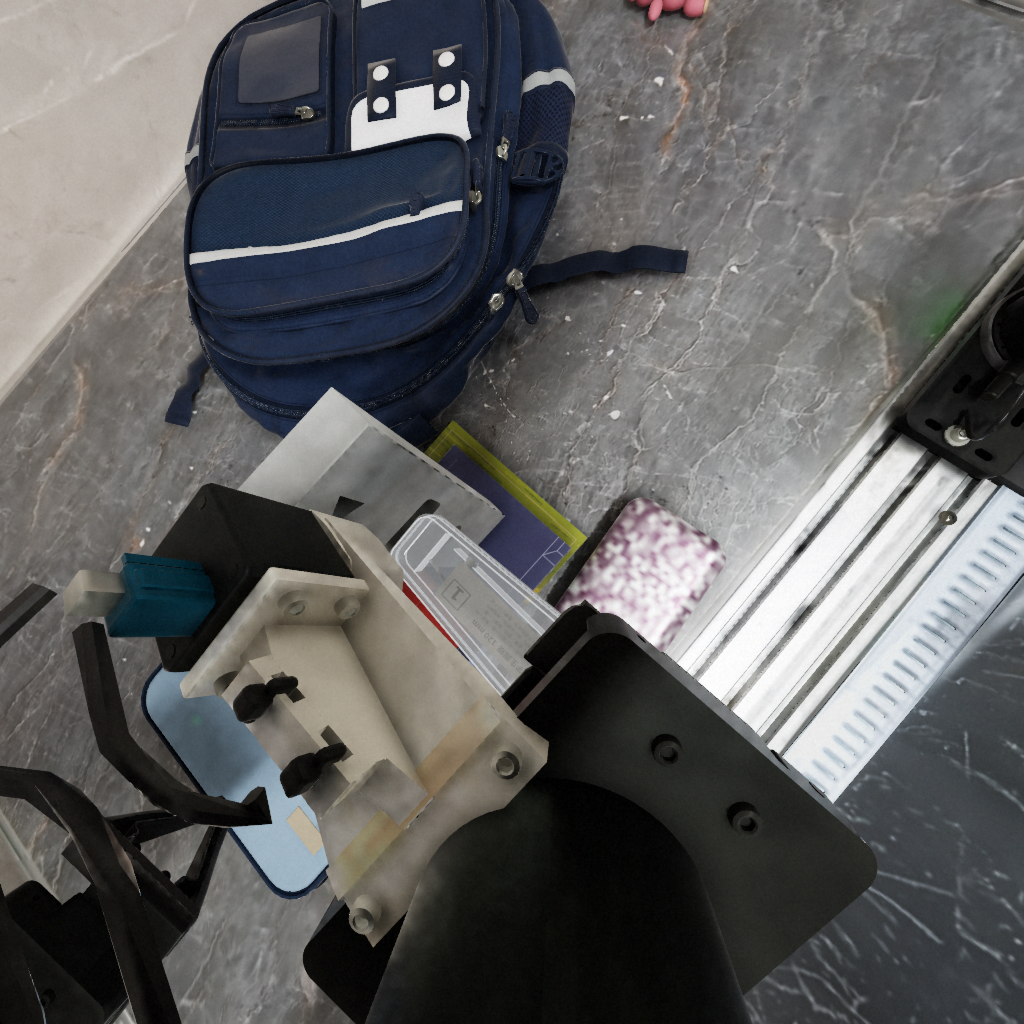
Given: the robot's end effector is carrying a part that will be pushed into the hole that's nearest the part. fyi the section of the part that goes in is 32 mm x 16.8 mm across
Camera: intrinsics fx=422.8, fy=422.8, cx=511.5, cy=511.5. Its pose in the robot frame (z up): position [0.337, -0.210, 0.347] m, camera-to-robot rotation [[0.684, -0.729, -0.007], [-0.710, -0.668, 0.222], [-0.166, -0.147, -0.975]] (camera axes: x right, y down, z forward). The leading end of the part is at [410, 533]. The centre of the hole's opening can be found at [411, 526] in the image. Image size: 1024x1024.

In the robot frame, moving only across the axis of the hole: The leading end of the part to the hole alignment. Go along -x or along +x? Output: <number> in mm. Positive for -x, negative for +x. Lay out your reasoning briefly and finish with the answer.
Move right ≈ 2.7 mm, along [0.98, 0.00, -0.21]
Move to the far side ≈ 1.6 mm, along [-0.21, 0.00, -0.98]
x: 2.7 × 0.98 + 1.6 × -0.21 = 2.3 mm
Final answer: -2.3

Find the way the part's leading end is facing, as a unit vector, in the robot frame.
[-0.02, 1.00, 0.00]

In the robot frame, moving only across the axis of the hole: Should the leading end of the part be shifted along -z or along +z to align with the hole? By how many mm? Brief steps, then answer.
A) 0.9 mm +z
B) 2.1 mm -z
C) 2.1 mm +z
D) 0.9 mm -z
Move right ≈ 2.7 mm, along [0.98, 0.00, -0.21]
Move to the far side ≈ 1.6 mm, along [-0.21, 0.00, -0.98]
z: 2.7 × -0.21 + 1.6 × -0.98 = -2.1 mm
Final answer: B

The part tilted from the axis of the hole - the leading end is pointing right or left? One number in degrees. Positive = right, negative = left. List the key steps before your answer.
Leading end at [410, 533]
50 mm back along its center line: [485, 608]
If it were straight, that would be at [484, 609]
The difference has a component of 1.8 px right
At about 2.3 px/mm, that's 1.8 / 2.3 = 0.8 mm
Its tail end leans asin(0.8 / 50) = 1° that way, so its leading end points left
Final answer: -1

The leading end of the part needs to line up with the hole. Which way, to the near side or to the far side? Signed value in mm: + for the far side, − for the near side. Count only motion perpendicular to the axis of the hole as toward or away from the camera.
1.6

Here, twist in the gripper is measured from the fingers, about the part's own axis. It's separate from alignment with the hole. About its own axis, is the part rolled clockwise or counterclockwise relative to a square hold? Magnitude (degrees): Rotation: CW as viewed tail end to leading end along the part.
0°

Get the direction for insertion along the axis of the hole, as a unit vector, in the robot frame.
[0.00, 1.00, 0.00]

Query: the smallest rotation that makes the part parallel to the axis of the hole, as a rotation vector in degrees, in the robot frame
[0, 0, -1]

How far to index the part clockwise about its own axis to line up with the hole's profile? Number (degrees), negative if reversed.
7

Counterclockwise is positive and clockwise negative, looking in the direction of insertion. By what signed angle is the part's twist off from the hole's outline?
+7°

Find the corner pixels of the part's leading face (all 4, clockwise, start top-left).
[419, 511], [434, 513], [401, 552], [384, 554]

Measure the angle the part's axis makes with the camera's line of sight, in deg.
69

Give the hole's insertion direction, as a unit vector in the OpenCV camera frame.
[-0.71, -0.67, 0.22]

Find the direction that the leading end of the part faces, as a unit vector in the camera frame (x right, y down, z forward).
[-0.72, -0.66, 0.22]

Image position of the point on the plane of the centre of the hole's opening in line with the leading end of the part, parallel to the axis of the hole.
[406, 529]
